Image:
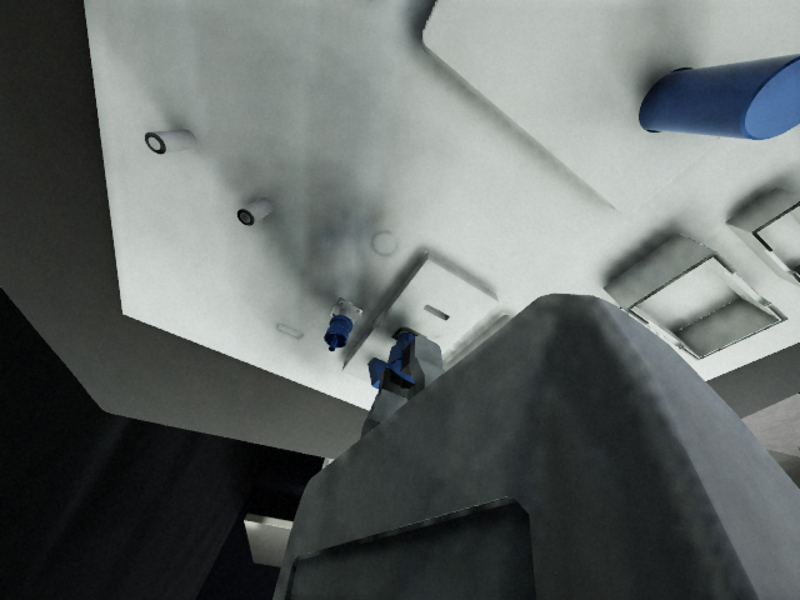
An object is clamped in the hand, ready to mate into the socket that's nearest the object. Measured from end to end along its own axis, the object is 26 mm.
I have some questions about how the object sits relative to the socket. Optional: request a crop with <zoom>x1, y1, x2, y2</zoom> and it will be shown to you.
<zoom>330, 260, 460, 390</zoom>
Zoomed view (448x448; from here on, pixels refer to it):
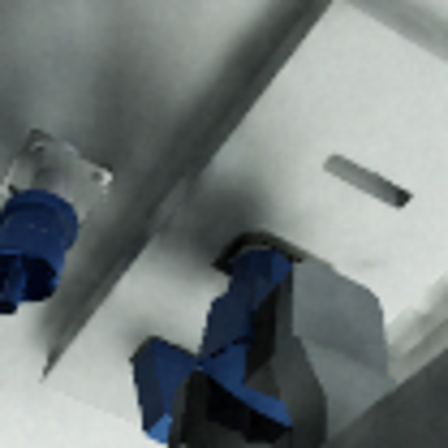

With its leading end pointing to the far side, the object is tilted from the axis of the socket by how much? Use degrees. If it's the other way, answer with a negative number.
+0.6
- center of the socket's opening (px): [280, 269]
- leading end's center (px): [279, 277]
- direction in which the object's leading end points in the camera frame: [0.14, -0.58, 0.80]
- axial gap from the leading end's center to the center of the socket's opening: 2 mm
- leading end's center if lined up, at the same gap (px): [279, 278]
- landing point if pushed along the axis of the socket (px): [280, 269]
